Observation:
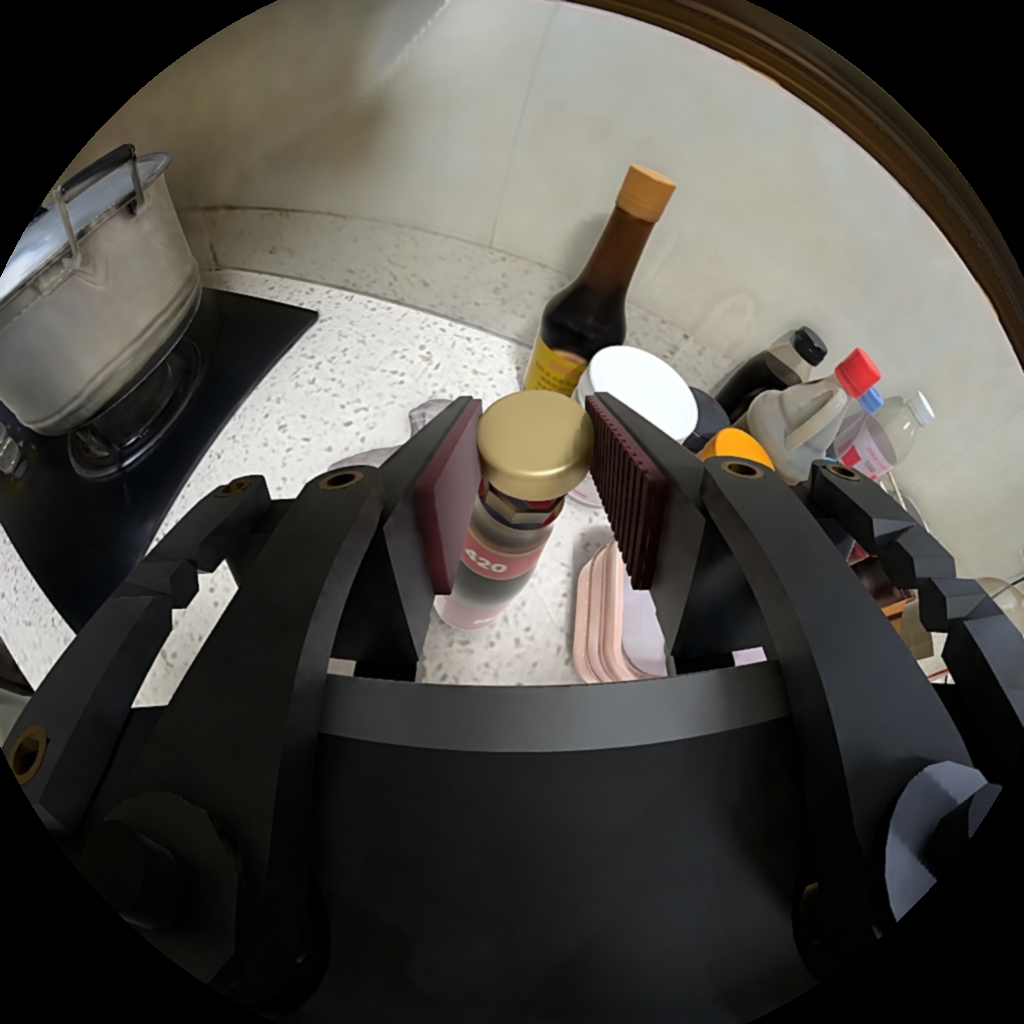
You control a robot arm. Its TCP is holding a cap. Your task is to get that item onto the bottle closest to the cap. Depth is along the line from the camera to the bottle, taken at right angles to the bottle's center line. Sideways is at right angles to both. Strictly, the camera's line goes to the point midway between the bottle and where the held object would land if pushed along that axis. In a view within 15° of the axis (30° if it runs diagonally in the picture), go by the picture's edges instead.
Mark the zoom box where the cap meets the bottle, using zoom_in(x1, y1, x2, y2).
zoom_in(470, 390, 670, 590)
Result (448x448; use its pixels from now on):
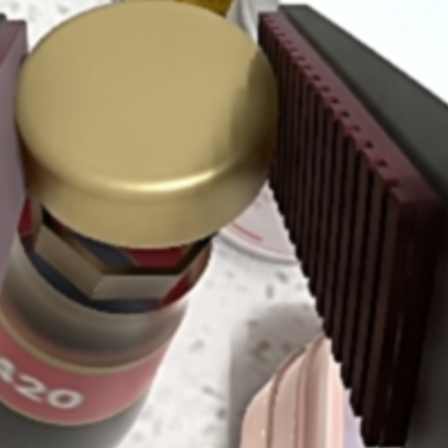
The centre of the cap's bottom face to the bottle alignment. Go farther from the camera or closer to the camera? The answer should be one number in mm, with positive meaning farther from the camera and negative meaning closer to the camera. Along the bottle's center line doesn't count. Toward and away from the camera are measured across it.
-2
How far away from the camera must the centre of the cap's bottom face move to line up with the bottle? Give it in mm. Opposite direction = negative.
-2
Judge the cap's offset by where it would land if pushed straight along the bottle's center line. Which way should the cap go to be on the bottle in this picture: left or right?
right
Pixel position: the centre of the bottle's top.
(131, 190)
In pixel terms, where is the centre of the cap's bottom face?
(147, 144)
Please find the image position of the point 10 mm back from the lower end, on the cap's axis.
(145, 93)
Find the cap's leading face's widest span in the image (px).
250
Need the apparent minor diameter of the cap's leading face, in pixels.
194
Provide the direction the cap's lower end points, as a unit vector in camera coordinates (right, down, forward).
[0.06, 0.51, 0.86]
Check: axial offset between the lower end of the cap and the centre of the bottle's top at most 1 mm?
no
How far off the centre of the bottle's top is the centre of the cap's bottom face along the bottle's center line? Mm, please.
9 mm
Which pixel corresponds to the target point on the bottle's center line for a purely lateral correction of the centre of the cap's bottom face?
(148, 156)
